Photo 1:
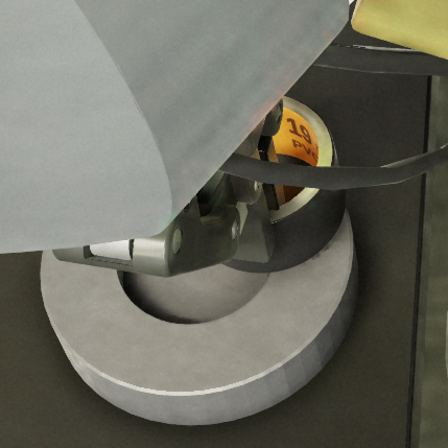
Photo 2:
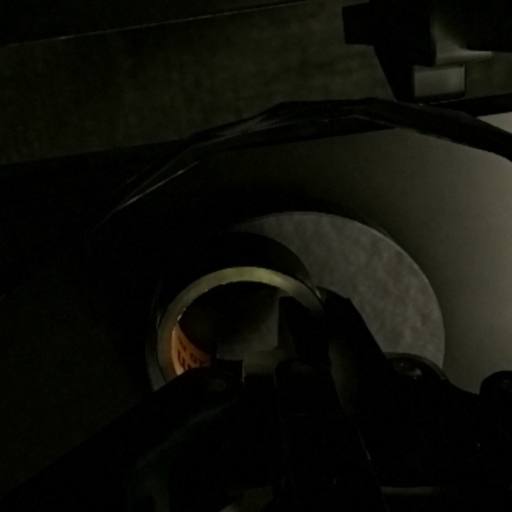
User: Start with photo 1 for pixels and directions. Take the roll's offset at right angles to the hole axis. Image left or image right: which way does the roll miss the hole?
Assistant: Image right
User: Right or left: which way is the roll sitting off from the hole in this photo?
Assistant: right
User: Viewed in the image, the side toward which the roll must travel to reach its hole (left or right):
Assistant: Left
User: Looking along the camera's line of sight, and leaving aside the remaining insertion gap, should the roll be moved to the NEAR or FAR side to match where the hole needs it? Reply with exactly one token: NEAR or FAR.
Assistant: NEAR
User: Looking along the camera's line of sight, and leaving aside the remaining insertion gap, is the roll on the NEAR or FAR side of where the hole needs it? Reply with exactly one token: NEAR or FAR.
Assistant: FAR
